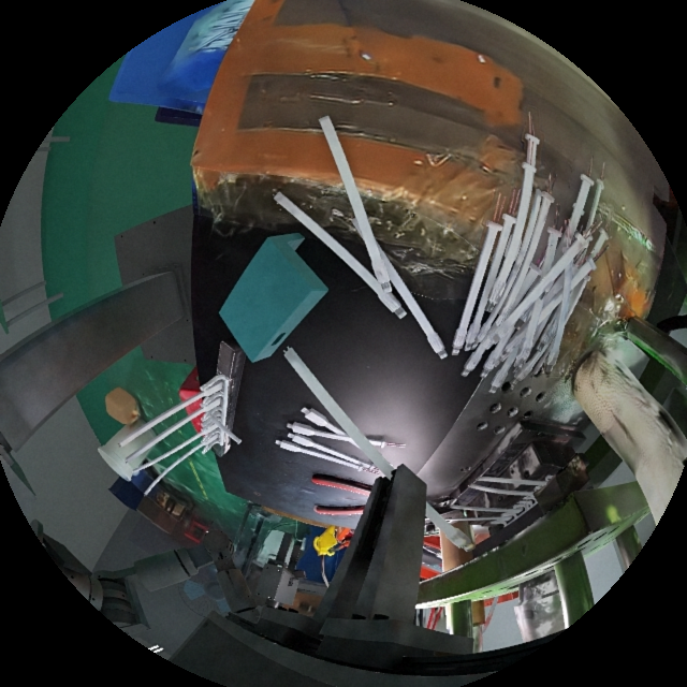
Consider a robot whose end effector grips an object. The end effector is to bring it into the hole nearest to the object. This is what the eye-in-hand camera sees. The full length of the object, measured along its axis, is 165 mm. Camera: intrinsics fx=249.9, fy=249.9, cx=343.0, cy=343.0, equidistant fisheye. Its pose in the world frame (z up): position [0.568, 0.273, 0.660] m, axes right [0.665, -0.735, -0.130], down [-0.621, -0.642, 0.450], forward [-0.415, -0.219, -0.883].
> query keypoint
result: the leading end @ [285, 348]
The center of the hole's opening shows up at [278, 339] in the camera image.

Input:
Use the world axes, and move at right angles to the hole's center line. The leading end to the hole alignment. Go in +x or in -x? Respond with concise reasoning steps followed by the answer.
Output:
Move right ≈ 0.0 mm, along [0.81, -0.22, -0.55]
Move away from the camera ≈ -2.2 mm, along [-0.59, -0.30, -0.75]
x: 0.0 × 0.81 + -2.2 × -0.59 = 1.3 mm
So: +x
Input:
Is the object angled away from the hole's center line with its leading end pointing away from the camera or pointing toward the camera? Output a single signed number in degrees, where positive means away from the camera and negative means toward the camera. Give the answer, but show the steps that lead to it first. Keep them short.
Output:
If it were straight, the object would be seen about 76° from end-on
It's seen about 71° from end-on
Its rear end leans 76 - 71 = 5° toward the camera, so its leading end points away from the camera
So: 5
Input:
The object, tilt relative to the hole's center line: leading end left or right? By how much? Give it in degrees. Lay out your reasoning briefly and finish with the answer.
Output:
Leading end at [285, 348]
50 mm back along its center line: [346, 420]
If it were straight, that would be at [344, 421]
The difference has a component of 2.0 px right
At about 1.93 px/mm, that's 2.0 / 1.93 = 1.0 mm
Its rear end leans asin(1.0 / 50) = 1° that way, so its leading end points left
So: Left, 1°
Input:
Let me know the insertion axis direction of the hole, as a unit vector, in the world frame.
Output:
[0.00, 0.93, -0.37]
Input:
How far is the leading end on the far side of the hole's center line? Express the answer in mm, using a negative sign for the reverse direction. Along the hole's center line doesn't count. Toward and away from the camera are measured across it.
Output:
2.2
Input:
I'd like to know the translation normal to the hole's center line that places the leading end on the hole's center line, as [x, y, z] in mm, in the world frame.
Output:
[1.2, 0.6, 1.6]
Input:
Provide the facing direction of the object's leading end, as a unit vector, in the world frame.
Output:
[-0.07, 0.91, -0.42]
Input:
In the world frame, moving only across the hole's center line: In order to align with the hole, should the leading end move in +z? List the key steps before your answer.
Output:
Move right ≈ 0.0 mm, along [0.81, -0.22, -0.55]
Move away from the camera ≈ -2.2 mm, along [-0.59, -0.30, -0.75]
z: 0.0 × -0.55 + -2.2 × -0.75 = 1.6 mm
So: Yes
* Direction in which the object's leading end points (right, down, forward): [-0.66, -0.73, 0.20]
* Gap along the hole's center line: 6.0 mm
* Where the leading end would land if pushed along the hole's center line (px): [279, 340]
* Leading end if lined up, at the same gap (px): [284, 347]
